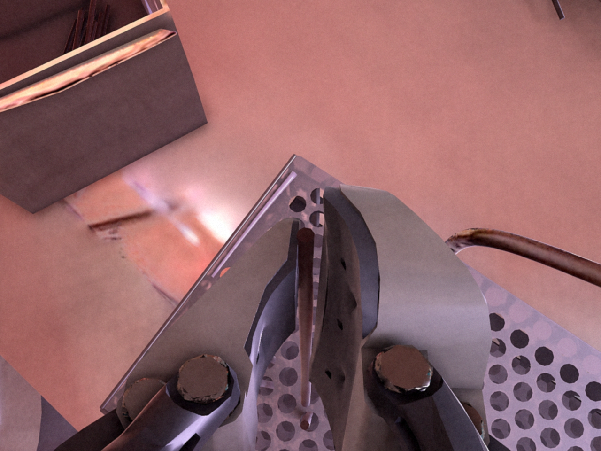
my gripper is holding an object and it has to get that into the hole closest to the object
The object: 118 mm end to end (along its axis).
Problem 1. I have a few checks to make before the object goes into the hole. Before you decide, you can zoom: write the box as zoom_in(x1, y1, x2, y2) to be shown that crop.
zoom_in(240, 351, 340, 451)
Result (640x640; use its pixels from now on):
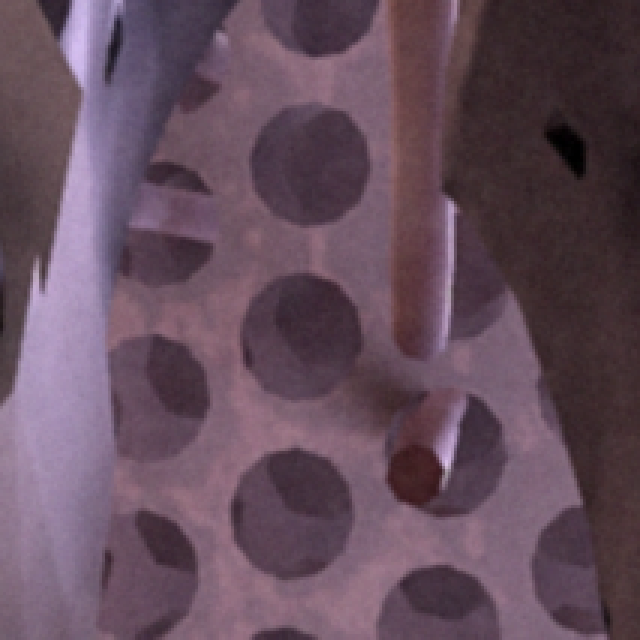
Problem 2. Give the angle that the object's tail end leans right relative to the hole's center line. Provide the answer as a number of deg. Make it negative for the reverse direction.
+1
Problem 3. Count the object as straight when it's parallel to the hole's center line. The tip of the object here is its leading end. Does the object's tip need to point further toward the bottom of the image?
No
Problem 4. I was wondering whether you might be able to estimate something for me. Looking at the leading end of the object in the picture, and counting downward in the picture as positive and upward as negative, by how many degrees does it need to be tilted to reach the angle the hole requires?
-18°
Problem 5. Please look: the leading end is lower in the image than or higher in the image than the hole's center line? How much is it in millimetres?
Lower, 2 mm
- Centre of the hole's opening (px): [453, 277]
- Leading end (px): [420, 332]
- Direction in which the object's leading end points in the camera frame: [0.01, 0.55, 0.83]
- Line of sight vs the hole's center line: 2°
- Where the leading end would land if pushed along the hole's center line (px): [427, 315]
